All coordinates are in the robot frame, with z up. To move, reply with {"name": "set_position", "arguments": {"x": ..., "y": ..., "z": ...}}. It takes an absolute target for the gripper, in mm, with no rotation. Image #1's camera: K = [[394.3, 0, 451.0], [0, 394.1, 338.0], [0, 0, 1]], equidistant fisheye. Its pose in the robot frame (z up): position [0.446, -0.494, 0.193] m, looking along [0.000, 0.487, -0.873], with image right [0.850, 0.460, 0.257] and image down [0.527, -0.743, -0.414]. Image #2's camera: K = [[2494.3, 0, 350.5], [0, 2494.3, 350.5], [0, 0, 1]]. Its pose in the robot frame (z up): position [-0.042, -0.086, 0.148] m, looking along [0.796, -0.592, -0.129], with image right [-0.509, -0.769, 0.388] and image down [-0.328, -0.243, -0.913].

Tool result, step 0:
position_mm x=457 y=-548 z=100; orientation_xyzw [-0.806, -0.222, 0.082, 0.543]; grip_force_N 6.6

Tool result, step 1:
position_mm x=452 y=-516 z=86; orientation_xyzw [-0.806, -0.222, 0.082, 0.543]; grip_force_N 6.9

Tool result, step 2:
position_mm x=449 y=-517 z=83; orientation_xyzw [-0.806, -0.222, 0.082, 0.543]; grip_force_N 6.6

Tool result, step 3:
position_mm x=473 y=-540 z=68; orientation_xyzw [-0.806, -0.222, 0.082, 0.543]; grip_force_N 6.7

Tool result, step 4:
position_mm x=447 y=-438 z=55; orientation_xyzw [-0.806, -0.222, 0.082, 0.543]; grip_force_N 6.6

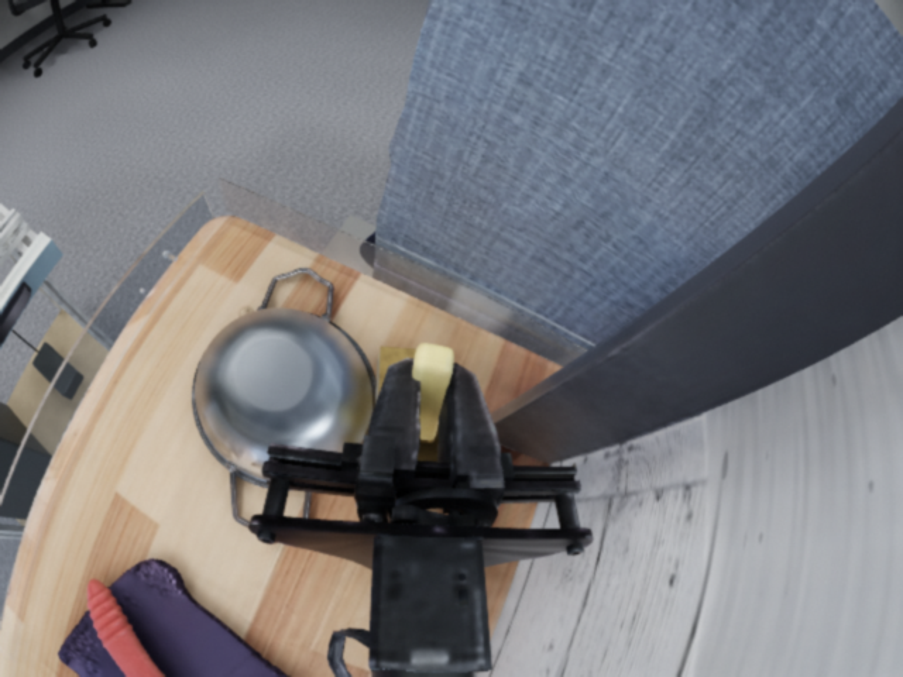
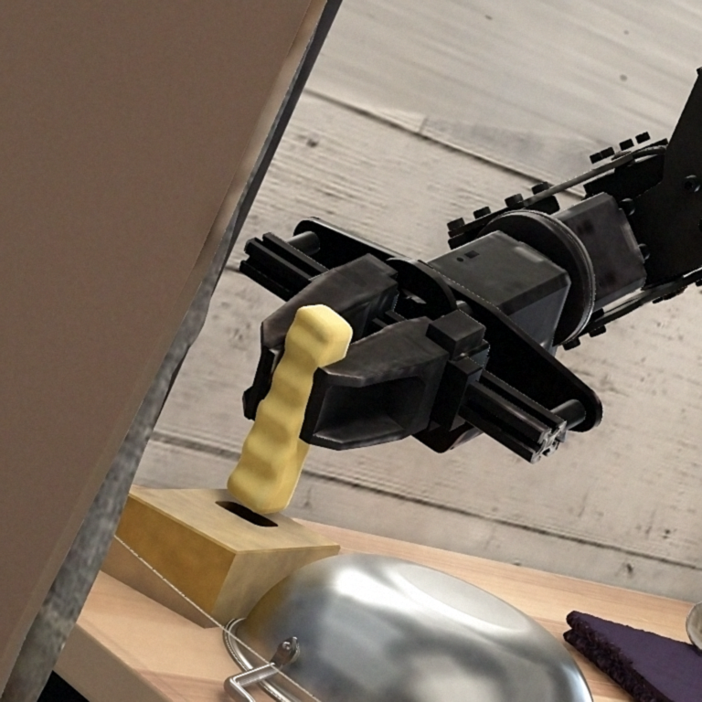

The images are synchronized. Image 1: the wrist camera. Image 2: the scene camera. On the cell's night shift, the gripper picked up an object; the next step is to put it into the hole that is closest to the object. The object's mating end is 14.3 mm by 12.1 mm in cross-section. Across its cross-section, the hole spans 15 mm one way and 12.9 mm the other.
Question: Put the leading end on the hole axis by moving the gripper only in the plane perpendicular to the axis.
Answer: {"name": "set_position", "arguments": {"x": 447, "y": -437, "z": 55}}
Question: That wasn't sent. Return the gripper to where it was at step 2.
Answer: {"name": "set_position", "arguments": {"x": 449, "y": -517, "z": 83}}
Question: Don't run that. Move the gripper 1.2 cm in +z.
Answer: {"name": "set_position", "arguments": {"x": 447, "y": -438, "z": 67}}
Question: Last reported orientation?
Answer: [-0.806, -0.222, 0.082, 0.543]
